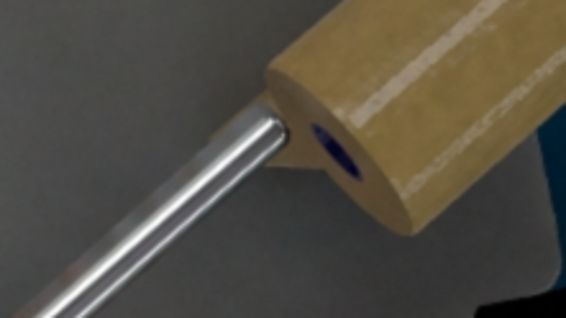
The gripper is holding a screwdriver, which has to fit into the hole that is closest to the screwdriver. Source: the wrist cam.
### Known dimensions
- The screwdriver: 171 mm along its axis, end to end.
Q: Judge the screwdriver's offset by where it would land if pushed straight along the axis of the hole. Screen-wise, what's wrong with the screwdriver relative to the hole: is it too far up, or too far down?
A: It's too far up on the screen.
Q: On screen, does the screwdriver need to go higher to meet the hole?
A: No
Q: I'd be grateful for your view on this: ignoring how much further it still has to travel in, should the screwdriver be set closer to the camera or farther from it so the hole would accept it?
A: closer
